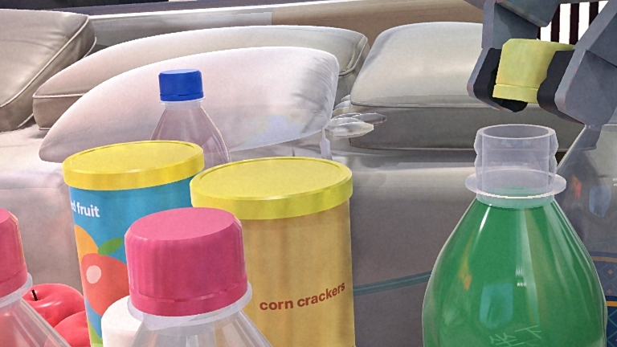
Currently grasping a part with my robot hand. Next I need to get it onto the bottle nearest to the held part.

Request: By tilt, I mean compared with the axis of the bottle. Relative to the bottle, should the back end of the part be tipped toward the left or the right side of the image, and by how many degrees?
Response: Toward the left side, 9 degrees
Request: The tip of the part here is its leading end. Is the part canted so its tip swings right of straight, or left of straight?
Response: Left
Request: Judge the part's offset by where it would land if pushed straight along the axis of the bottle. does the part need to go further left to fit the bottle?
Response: yes
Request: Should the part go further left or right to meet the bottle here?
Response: left
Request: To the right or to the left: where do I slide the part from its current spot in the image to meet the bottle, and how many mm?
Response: To the left, 8 mm
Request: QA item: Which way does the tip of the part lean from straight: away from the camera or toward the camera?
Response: The tip leans 10° toward the camera.
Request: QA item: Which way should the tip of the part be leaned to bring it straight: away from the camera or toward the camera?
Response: The tip should be leaned 10° away from the camera.
